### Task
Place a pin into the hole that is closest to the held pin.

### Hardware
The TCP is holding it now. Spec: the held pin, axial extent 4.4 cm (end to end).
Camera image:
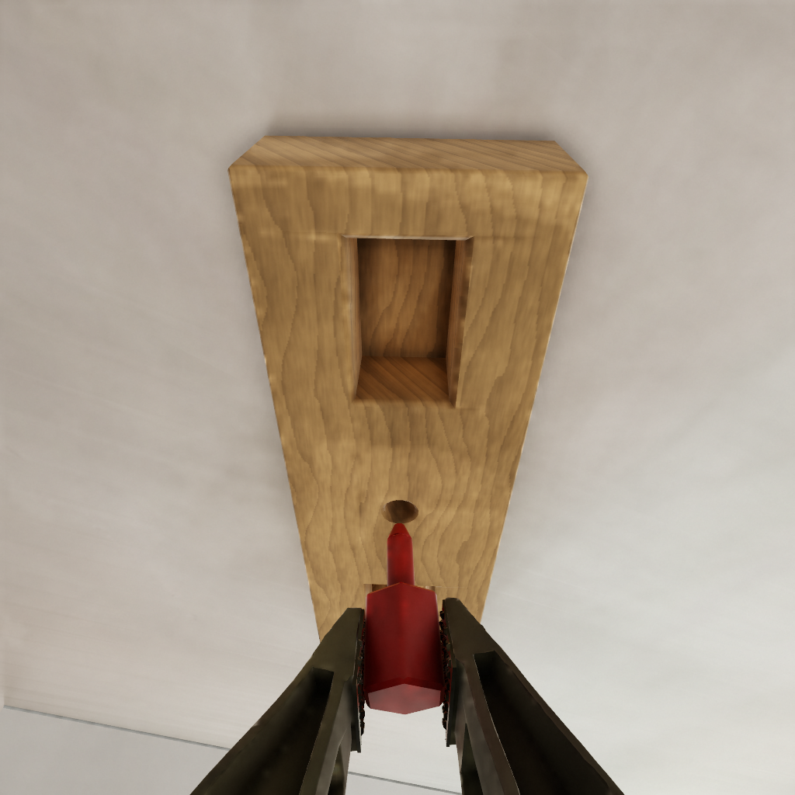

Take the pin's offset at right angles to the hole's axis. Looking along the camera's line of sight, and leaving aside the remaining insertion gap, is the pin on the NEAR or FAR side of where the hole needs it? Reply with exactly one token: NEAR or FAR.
NEAR
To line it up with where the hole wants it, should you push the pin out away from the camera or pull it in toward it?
Push out
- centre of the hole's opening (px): (399, 512)
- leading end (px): (399, 525)
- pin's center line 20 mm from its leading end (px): (401, 592)
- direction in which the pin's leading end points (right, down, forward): [-0.02, -0.63, 0.77]
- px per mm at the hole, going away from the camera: 2.1
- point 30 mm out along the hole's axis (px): (396, 609)
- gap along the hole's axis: 7.1 mm
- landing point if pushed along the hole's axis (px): (399, 505)
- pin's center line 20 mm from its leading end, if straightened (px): (396, 592)
